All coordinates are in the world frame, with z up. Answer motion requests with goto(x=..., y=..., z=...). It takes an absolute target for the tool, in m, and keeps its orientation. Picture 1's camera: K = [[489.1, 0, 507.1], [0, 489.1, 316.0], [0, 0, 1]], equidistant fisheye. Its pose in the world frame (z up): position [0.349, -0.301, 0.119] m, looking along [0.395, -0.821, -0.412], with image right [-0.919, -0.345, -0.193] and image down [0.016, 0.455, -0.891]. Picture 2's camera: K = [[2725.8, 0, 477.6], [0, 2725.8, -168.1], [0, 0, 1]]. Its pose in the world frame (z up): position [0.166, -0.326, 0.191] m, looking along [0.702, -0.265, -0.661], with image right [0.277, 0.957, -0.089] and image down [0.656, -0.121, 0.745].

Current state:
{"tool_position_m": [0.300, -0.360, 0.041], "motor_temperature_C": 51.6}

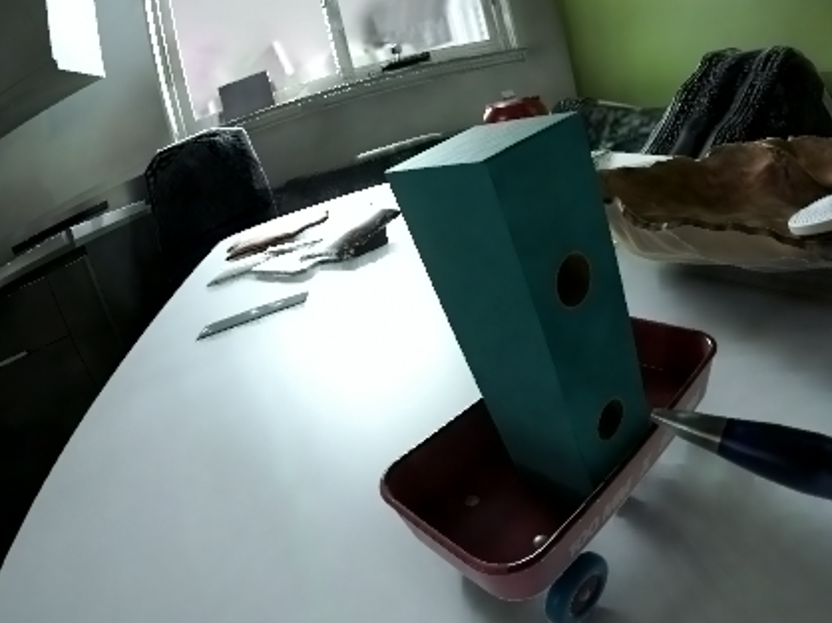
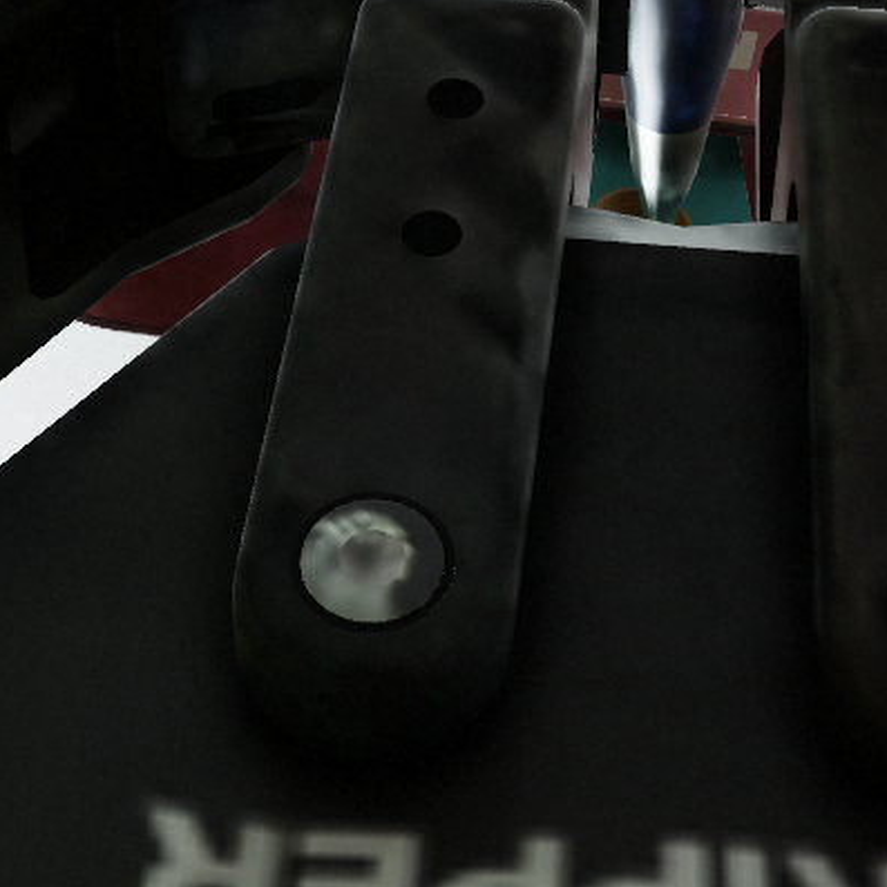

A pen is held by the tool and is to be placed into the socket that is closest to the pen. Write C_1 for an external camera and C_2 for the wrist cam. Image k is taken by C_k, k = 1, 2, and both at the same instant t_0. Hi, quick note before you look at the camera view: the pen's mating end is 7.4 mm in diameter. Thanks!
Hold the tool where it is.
goto(x=0.300, y=-0.360, z=0.041)
